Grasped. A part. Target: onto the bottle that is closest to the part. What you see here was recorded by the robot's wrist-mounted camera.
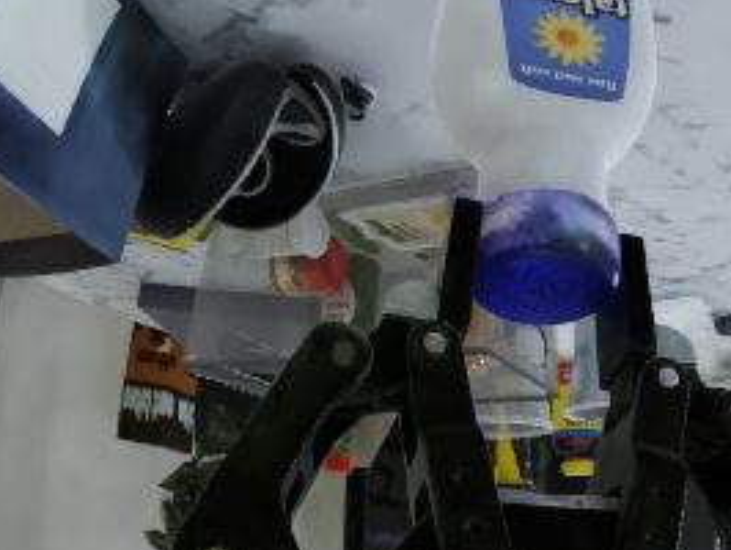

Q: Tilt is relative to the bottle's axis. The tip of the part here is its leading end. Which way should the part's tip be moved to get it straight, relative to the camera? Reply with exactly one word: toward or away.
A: toward
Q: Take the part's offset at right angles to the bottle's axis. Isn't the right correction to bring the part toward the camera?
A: No
